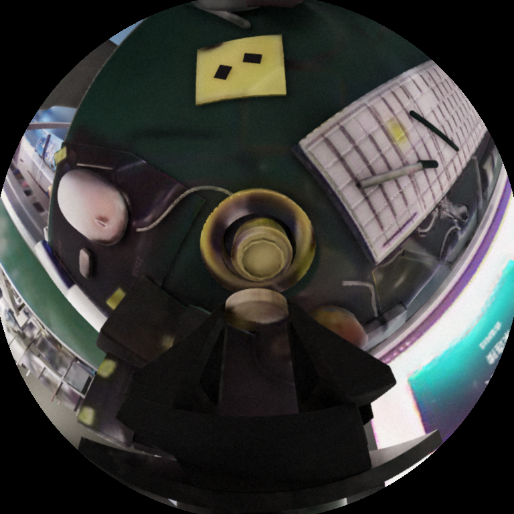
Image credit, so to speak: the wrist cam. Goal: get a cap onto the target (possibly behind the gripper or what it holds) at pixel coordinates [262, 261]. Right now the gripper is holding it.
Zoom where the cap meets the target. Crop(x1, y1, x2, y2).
crop(170, 180, 340, 350)
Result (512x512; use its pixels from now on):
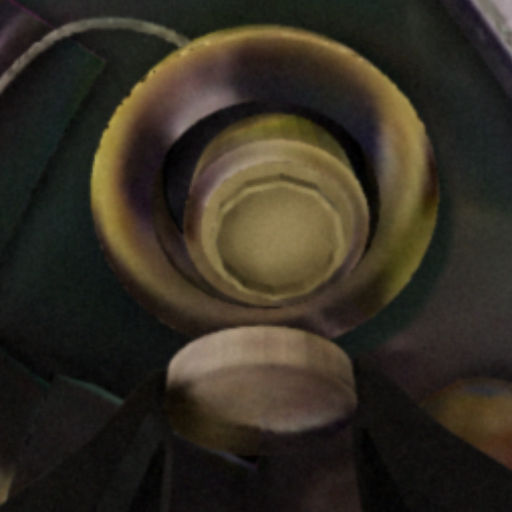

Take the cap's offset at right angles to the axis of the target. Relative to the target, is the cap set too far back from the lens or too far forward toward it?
Too far back from the lens, 14.5 mm.

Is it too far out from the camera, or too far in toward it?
Too far out from the camera, 14.5 mm.

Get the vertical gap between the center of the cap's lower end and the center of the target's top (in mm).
34.8 mm

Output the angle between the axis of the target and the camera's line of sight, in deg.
29°

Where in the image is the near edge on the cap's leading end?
(255, 325)

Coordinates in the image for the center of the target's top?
(278, 244)

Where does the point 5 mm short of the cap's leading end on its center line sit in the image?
(260, 402)

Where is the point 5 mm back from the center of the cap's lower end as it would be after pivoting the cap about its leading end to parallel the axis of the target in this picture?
(260, 398)

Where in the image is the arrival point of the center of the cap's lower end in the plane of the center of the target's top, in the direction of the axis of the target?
(258, 292)

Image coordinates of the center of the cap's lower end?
(260, 382)

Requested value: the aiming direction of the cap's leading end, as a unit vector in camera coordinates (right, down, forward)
[-0.02, -0.68, 0.74]

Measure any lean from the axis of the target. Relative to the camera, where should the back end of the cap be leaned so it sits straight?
Toward the camera

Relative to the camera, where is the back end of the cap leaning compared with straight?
Away from the camera
